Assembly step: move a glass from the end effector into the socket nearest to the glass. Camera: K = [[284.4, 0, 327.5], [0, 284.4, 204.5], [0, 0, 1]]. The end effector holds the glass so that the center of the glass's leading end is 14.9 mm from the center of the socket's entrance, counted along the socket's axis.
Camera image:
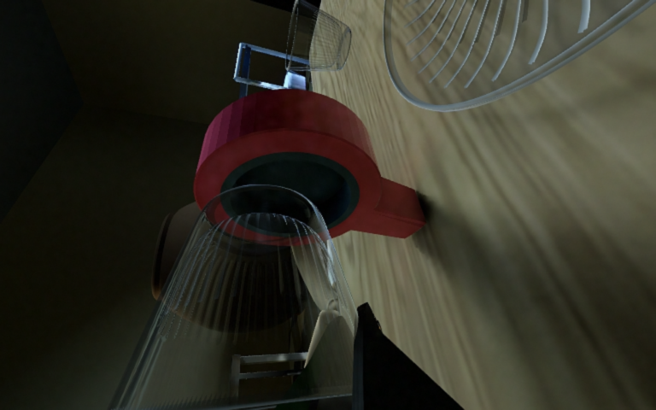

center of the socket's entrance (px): (292, 202)
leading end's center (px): (263, 218)
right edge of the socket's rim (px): (349, 202)
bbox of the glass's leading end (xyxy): [203, 182, 318, 243]
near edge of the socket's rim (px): (295, 159)
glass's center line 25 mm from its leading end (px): (261, 264)
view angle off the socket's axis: 53 degrees
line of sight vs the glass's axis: 57 degrees
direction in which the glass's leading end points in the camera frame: [-0.10, -0.81, 0.57]
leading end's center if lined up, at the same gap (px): (292, 224)
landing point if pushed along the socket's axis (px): (264, 195)
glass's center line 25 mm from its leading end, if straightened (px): (261, 263)
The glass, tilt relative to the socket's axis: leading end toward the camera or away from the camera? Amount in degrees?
1 degree toward
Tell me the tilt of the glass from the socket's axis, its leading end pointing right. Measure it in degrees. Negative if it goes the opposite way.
0
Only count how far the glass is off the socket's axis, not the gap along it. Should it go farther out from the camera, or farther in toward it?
Farther out from the camera, 6.6 mm.
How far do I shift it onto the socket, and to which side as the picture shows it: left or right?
15.0 mm to the right
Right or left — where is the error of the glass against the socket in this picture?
Left
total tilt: 1 degree
